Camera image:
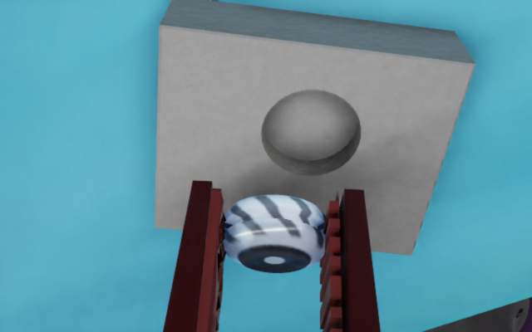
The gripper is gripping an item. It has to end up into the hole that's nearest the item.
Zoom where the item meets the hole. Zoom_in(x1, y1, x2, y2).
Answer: zoom_in(170, 0, 470, 300)
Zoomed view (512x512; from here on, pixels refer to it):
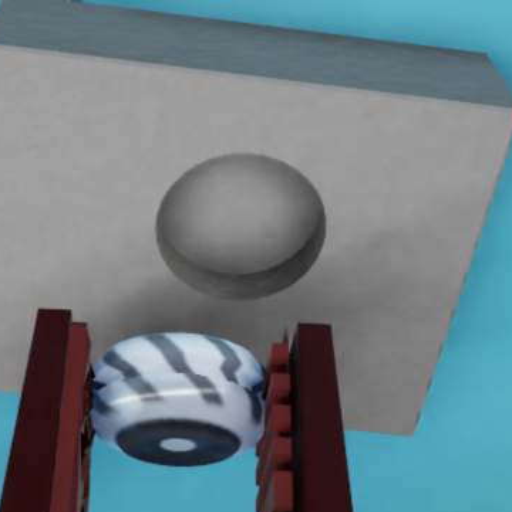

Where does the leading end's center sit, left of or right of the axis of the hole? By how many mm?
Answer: left, 8 mm

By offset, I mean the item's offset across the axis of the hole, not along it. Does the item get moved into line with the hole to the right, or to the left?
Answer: right

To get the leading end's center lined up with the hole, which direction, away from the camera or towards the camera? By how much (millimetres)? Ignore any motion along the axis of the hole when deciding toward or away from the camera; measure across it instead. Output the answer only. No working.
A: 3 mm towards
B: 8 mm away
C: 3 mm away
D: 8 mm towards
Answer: D

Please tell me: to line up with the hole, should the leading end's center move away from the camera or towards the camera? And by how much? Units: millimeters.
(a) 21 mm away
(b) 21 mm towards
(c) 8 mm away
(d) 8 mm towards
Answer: d

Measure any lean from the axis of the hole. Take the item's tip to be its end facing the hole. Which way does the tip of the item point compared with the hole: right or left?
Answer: Right

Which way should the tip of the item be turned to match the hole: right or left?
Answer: Left

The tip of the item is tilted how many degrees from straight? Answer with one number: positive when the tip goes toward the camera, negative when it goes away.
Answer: +26.6°

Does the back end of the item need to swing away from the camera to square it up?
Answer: No
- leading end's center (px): [180, 358]
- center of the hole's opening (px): [240, 230]
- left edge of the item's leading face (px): [104, 357]
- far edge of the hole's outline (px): [240, 300]
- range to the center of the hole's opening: 14.5 cm
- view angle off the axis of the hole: 30.2°
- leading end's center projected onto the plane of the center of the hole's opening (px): [182, 279]
